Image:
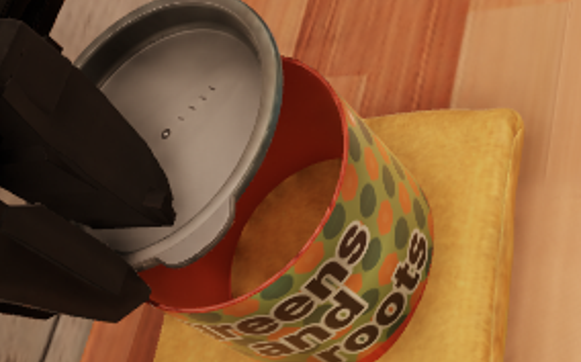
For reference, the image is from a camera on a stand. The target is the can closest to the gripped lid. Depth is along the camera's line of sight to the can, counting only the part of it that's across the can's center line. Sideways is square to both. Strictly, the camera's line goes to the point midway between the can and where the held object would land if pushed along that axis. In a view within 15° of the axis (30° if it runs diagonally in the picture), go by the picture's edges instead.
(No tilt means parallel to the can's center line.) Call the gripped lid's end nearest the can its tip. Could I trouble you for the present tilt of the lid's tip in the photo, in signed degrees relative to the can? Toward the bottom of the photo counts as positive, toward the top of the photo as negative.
-1.8°
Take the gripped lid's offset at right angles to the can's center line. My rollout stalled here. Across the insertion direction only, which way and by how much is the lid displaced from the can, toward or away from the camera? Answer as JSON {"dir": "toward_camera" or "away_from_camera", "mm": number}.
{"dir": "away_from_camera", "mm": 6.5}
